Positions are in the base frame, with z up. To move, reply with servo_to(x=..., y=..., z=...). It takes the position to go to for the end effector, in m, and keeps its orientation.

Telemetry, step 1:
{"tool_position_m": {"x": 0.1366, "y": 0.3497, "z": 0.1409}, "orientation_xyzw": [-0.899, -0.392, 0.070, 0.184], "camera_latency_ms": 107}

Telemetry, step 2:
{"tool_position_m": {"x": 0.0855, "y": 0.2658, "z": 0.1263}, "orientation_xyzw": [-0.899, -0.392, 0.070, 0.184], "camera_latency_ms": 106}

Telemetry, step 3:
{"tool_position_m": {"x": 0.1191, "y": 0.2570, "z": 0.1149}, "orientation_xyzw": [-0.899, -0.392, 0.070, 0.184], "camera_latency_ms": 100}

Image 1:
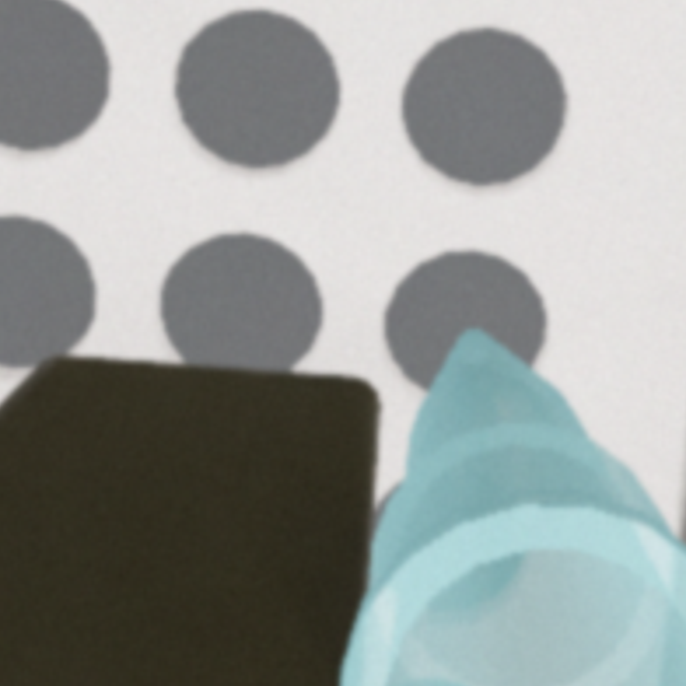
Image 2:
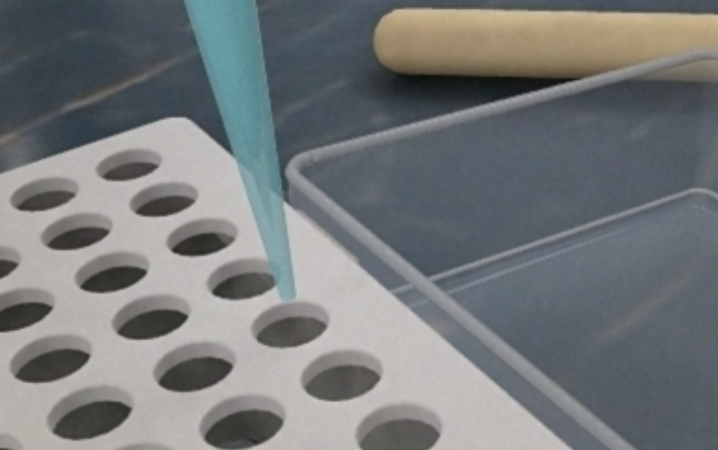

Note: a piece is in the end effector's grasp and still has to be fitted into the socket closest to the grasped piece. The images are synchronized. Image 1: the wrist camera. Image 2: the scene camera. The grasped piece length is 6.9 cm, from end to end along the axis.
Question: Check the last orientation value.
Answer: [-0.899, -0.392, 0.070, 0.184]
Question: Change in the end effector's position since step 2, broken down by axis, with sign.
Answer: {"x": 0.0336, "y": -0.0088, "z": -0.0114}
